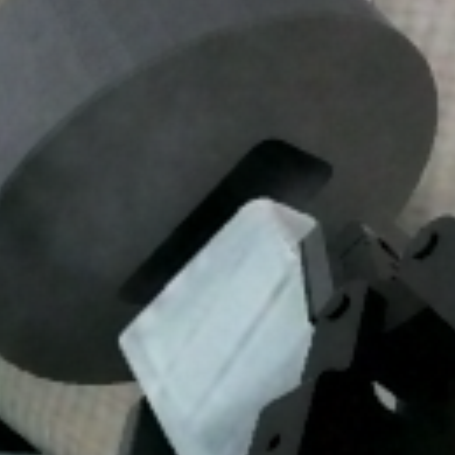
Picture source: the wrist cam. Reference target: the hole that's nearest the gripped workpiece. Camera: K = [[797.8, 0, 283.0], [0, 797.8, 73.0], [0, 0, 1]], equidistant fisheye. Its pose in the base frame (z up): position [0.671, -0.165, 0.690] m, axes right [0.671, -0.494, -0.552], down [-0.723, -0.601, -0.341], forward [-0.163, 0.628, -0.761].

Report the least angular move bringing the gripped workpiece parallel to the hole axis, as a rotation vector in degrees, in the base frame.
[1, 0, -1]

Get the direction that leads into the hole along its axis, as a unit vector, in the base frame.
[0.00, 1.00, 0.00]

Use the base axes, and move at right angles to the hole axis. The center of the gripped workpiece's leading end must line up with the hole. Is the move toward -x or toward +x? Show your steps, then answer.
Move to the right ≈ 8.2 mm, along [0.90, 0.00, -0.44]
Move further from the camera ≈ -0.4 mm, along [-0.44, 0.00, -0.90]
x: 8.2 × 0.9 + -0.4 × -0.44 = 7.6 mm
So: +x

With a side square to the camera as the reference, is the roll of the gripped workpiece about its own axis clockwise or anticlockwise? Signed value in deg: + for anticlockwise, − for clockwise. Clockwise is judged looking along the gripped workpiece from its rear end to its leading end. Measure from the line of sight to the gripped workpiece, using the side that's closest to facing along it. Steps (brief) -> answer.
Across its leading end, its midline runs from [148, 348] to [288, 205]
Square to the camera, that would run from [122, 335] to [307, 224]
So it's rolled about 26° anticlockwise
So: 26

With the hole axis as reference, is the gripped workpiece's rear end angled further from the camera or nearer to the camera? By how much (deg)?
Nearer, 2°

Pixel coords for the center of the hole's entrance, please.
[226, 234]

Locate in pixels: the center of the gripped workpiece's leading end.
[215, 280]

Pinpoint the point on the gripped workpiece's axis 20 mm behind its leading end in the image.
[255, 344]

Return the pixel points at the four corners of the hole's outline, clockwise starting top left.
[266, 132], [340, 169], [194, 315], [108, 299]

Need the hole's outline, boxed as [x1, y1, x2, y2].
[108, 132, 340, 315]

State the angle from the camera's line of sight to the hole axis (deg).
58°

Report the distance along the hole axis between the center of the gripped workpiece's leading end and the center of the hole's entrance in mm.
9.3 mm

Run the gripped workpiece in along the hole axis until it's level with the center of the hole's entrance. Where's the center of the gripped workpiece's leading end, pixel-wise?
[198, 252]

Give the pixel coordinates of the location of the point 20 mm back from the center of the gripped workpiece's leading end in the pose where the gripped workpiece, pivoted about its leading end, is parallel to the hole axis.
[255, 346]

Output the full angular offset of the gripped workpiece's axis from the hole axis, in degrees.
2°
